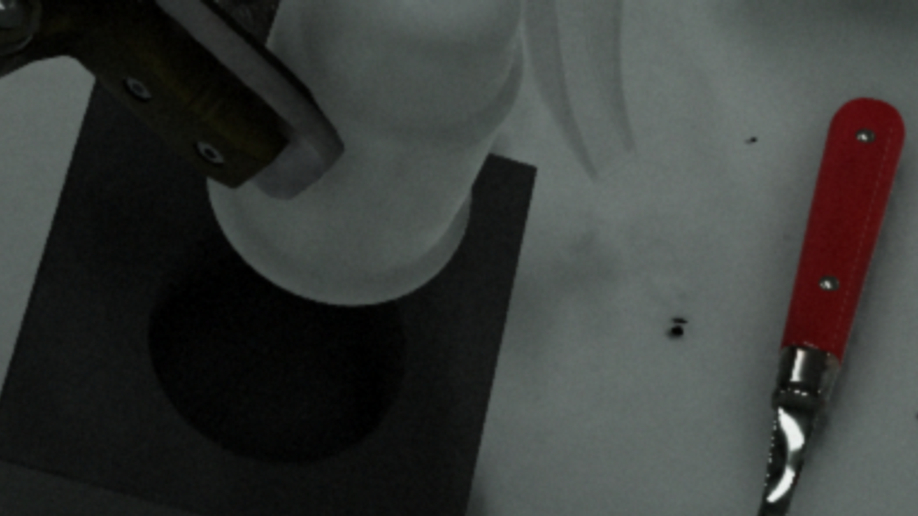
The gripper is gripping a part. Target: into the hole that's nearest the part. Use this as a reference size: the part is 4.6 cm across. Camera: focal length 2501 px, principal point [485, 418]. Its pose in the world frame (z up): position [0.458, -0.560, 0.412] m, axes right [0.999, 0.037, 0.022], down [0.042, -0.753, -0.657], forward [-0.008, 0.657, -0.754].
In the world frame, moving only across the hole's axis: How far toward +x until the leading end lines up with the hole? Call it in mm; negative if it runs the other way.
-4.3
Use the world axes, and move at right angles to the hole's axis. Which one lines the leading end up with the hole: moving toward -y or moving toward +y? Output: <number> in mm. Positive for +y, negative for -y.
-18.0
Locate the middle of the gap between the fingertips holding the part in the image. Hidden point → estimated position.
[394, 86]
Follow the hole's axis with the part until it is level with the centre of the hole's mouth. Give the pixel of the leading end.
[310, 252]
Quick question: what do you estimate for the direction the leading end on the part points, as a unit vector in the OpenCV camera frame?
[-0.25, 0.37, 0.90]
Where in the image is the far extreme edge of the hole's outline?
[324, 235]
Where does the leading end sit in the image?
[339, 183]
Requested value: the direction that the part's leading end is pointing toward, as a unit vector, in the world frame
[-0.24, 0.30, -0.92]
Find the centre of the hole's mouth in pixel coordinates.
[278, 340]
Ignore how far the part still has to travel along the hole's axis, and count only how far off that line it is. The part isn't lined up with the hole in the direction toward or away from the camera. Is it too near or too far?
Too far
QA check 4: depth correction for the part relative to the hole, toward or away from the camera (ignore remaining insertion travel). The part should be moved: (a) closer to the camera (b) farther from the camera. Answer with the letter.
a
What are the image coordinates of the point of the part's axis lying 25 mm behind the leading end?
[370, 114]
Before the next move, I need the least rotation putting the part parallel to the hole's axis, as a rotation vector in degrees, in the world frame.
[-1, 0, 0]
